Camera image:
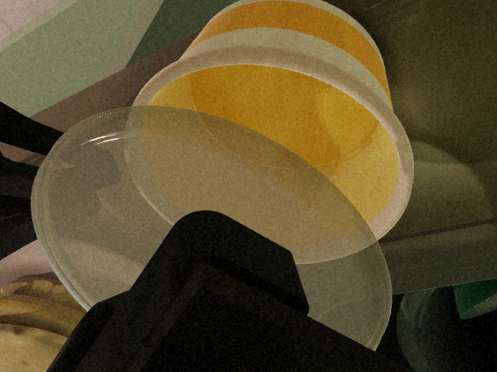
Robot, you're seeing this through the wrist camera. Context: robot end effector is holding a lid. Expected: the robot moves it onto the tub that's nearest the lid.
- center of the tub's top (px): (263, 177)
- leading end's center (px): (205, 262)
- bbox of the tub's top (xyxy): [123, 56, 412, 263]
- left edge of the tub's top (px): (122, 139)
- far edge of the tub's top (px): (239, 257)
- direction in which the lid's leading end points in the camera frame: [0.32, -0.59, 0.74]
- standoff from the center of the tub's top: 41.0 mm
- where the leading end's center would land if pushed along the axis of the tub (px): (233, 170)
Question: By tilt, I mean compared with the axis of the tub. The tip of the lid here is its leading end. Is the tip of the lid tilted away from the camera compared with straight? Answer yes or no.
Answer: yes
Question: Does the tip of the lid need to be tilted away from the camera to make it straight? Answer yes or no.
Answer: no
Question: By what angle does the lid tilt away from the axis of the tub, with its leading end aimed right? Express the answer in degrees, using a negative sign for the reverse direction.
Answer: 10
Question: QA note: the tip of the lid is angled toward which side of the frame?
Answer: Right
